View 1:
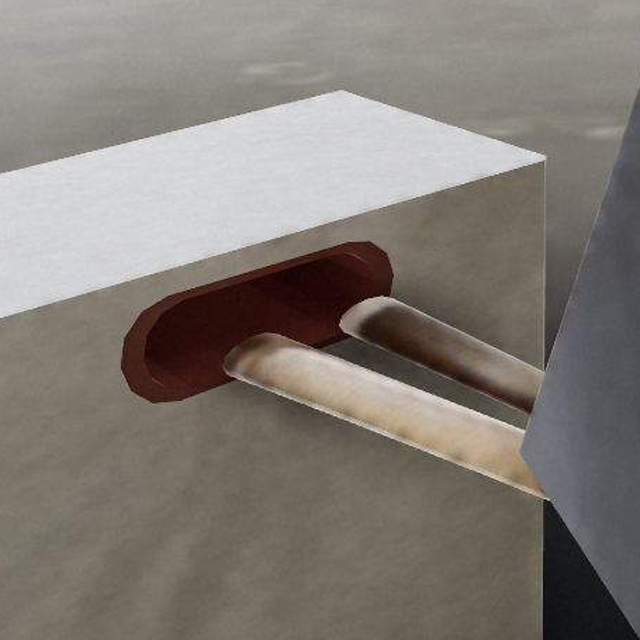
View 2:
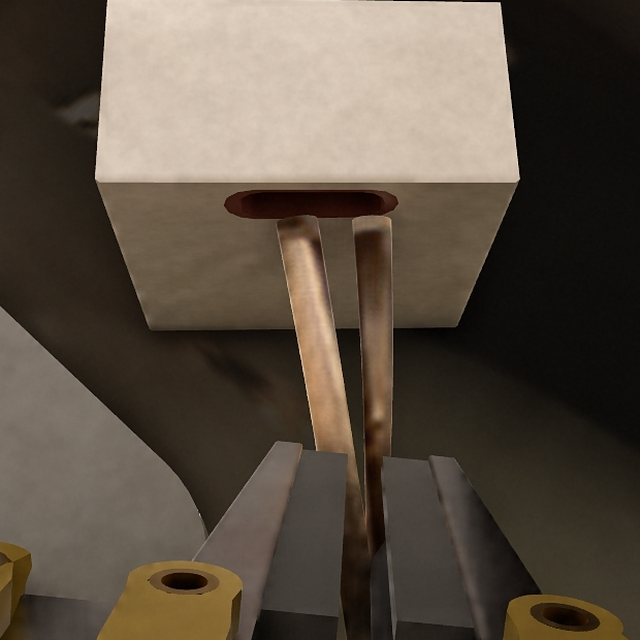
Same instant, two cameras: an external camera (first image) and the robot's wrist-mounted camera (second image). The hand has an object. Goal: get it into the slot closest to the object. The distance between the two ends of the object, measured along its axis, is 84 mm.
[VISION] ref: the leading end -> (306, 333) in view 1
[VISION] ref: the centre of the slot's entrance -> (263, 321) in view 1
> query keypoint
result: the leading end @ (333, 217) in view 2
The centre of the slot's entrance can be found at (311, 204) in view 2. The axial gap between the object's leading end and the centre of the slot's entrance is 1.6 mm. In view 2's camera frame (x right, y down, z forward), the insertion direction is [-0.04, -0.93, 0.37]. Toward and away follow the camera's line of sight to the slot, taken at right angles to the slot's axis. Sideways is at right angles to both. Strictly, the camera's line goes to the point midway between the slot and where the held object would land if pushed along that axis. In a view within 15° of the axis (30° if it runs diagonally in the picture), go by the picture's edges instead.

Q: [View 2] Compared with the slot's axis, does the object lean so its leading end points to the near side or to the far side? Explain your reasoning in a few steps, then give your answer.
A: If it were straight, the object would be seen about 62° from end-on
It's seen about 60° from end-on
Its tail end leans 62 - 60 = 2° to the near side, so its leading end points to the far side
Answer: Far side
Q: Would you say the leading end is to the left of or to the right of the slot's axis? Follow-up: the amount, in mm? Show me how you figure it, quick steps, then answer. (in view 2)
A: Leading end at (333, 217), slot at (311, 204)
Gap along the axis ≈ 1.6 mm
Pushed straight in, it lands at (333, 210)
Its miss has a component of 21.4 px right
Scale that way ≈ 5.26 px/mm
Offset = 21.4 / 5.26 = 4.1 mm
Answer: Right, 4.1 mm
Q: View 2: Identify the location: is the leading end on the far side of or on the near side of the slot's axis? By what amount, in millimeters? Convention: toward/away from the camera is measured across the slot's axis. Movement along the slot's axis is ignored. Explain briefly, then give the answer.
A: View 2: leading end at (333, 217), slot at (311, 204)
View 1: leading end at (306, 333), slot at (263, 321)
Let g be the gap along the axis, d the offset away from view 2's camera, and s the offset to the right in view 2
s ≈ 4.1 mm
In view 2 it looks 2.4 mm out along the axis: 0.88 g + 0.48 d - 0.01 s = 2.4
In view 1 it looks -1.1 mm across the axis (down is positive): 0.73 d - 0.69 s = -1.1
Solving: g = 1.5 mm, d = 2.4 mm
Answer: Far side, 2.4 mm
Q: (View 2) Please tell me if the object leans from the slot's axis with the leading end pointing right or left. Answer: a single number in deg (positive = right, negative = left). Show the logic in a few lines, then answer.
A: Leading end at (333, 217)
50 mm back along its center line: (360, 472)
If it were straight, that would be at (341, 475)
The difference has a component of 19.1 px right
At about 5.83 px/mm, that's 19.1 / 5.83 = 3.3 mm
Its tail end leans asin(3.3 / 50) = 4° that way, so its leading end points left
Answer: -4
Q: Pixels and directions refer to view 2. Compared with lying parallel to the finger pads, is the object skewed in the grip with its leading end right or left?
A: Left
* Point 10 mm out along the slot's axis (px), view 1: (317, 352)
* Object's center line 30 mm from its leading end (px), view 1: (510, 420)
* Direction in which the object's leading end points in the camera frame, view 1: [-0.56, -0.28, 0.78]
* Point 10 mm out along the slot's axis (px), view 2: (312, 252)
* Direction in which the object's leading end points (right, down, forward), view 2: [-0.10, -0.91, 0.40]
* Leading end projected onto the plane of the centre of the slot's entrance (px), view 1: (298, 329)
